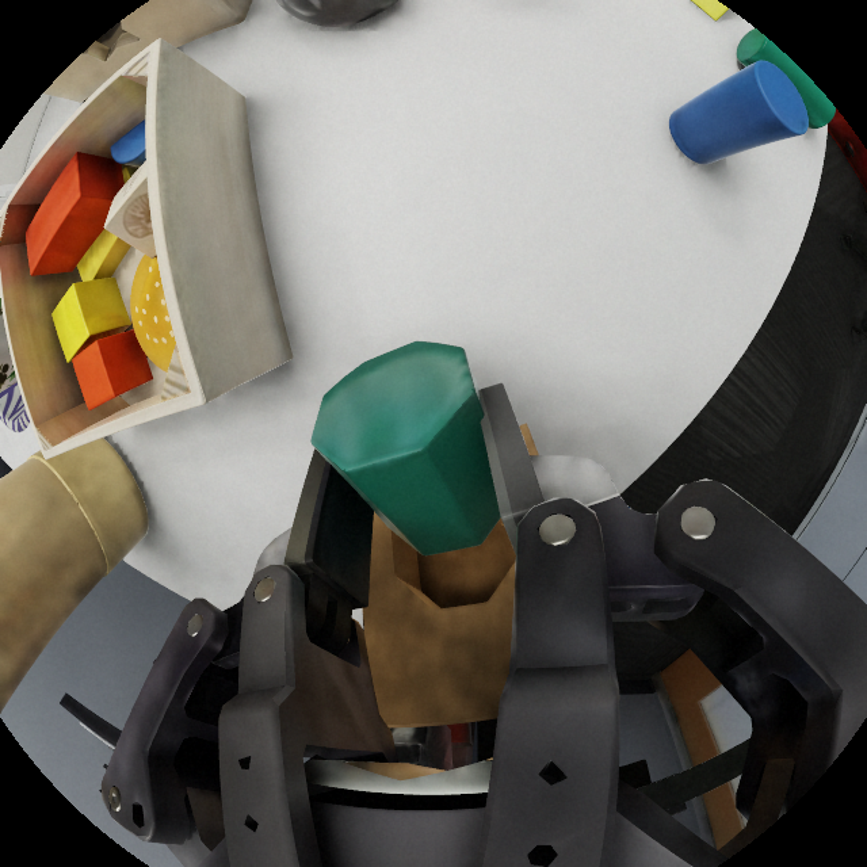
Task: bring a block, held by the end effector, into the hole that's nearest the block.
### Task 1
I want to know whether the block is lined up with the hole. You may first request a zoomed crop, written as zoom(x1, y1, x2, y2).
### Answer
zoom(300, 300, 660, 660)
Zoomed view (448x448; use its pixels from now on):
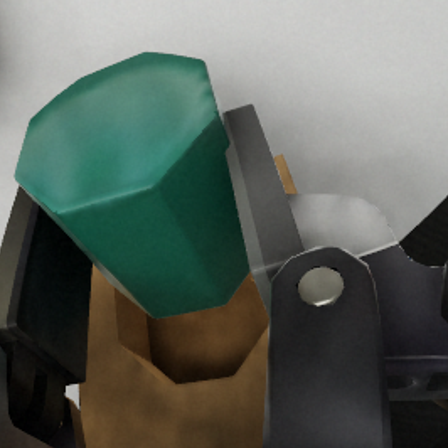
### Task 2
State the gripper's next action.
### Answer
Swing the block's back end 3° to the right and 7° toward the bottom of the picture, pivoting on its leading end. Shift the block 3 mm to the left and 11 mm toward the bottom of the picture. Then guide it straight in.
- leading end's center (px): (180, 244)
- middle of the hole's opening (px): (185, 305)
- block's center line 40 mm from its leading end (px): (104, 120)
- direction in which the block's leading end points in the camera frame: [0.35, 0.66, 0.66]
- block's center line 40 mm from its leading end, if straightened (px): (112, 137)
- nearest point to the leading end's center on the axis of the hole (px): (170, 288)
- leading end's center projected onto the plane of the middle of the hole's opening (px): (193, 264)
